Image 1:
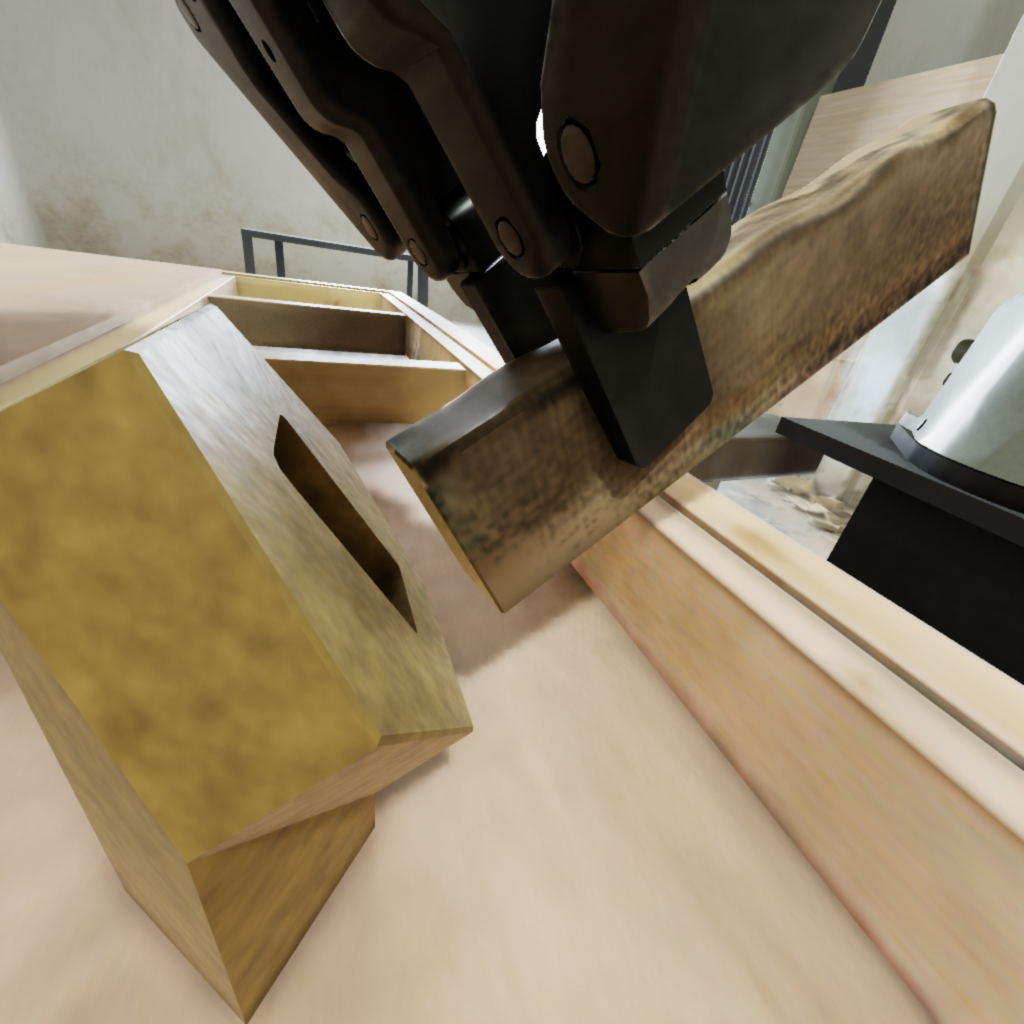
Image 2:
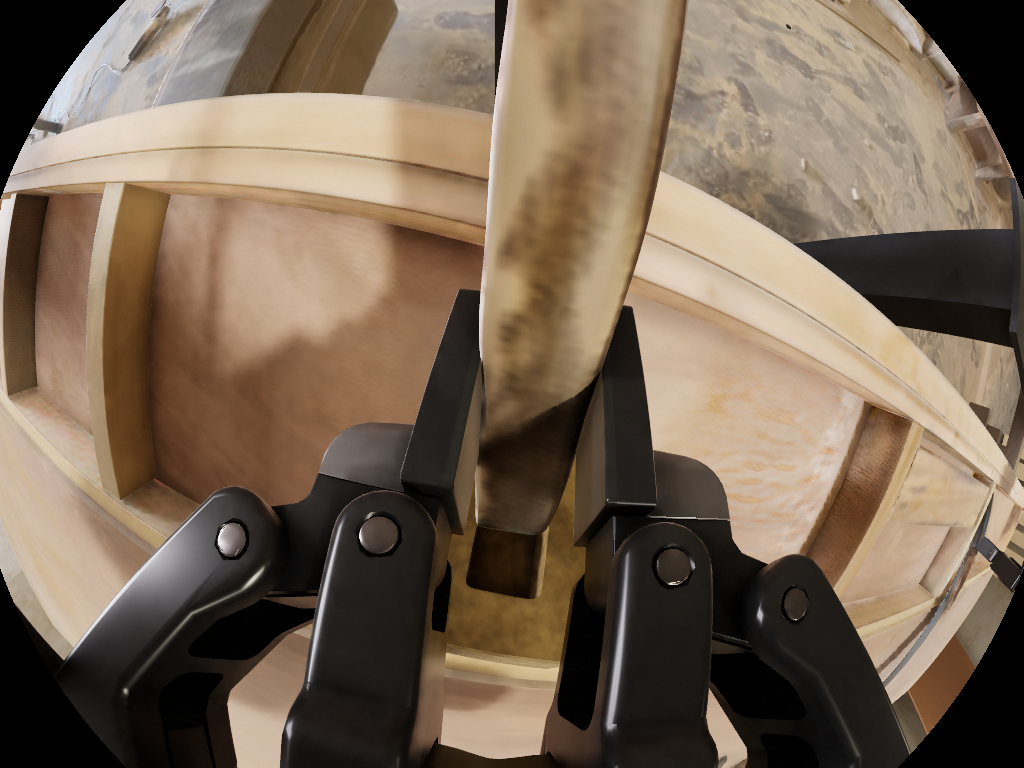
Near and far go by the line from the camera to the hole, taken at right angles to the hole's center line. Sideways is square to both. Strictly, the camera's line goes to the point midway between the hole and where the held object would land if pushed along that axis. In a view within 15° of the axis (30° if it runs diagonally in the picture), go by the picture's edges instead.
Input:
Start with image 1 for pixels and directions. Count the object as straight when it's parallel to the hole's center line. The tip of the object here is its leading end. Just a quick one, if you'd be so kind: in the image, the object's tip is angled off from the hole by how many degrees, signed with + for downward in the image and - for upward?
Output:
+4°
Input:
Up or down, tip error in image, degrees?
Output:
Down 4°
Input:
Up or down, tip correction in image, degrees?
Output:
Up 4°
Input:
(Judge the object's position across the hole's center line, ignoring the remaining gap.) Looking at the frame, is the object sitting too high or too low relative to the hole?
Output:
Too low
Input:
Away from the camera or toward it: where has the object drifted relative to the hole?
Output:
Away from it
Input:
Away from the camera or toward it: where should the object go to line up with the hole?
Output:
Toward it
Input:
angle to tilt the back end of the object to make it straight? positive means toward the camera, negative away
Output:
+8°
